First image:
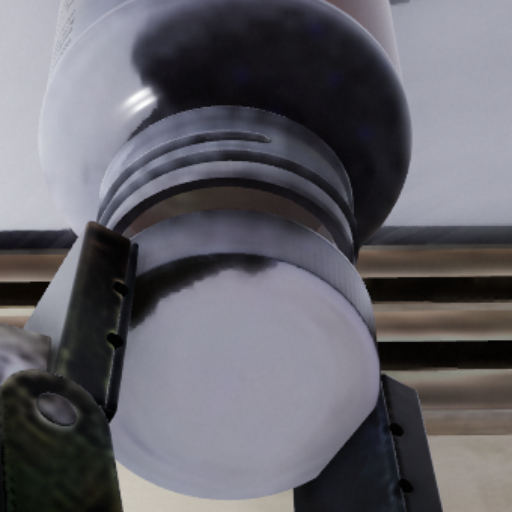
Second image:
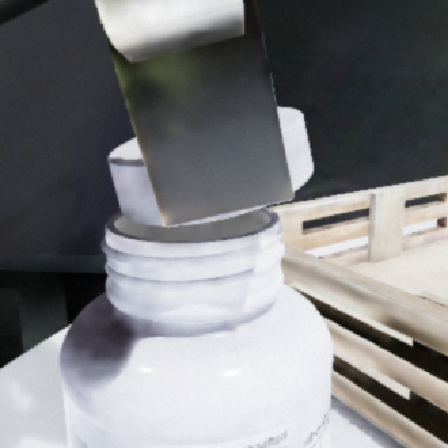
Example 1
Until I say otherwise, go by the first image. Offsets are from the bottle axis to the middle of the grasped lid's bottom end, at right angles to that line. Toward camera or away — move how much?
5.7 mm toward the camera.
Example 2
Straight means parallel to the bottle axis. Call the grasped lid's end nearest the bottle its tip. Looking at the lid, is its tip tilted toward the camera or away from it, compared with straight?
away
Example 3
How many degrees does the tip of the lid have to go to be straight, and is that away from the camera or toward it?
13°, toward the camera
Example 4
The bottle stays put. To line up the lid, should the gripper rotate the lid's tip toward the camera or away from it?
Rotate the tip 13° toward the camera.
